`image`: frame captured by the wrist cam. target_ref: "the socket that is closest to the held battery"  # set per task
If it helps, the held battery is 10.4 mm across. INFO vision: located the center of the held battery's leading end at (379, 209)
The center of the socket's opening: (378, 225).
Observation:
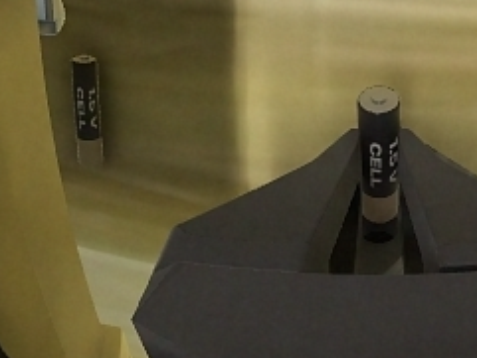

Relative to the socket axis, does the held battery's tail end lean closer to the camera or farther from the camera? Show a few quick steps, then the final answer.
If it were straight, the held battery would be seen about 33° from end-on
It's seen about 36° from end-on
Its tail end leans 36 - 33 = 3° farther from the camera, so its leading end points closer to the camera
Answer: farther

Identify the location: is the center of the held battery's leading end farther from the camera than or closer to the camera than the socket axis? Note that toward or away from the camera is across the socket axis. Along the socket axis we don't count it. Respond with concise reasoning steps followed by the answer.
Leading end at (379, 209), socket at (378, 225)
Gap along the axis ≈ 3.2 mm
Pushed straight in, it lands at (379, 215)
Its miss has a component of 10.3 px farther from the camera
Scale that way ≈ 2.86 px/mm
Offset = 10.3 / 2.86 = 3.6 mm
Answer: farther
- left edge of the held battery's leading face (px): (361, 209)
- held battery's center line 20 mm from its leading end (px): (379, 164)
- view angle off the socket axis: 32°
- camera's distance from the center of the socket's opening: 16.4 cm
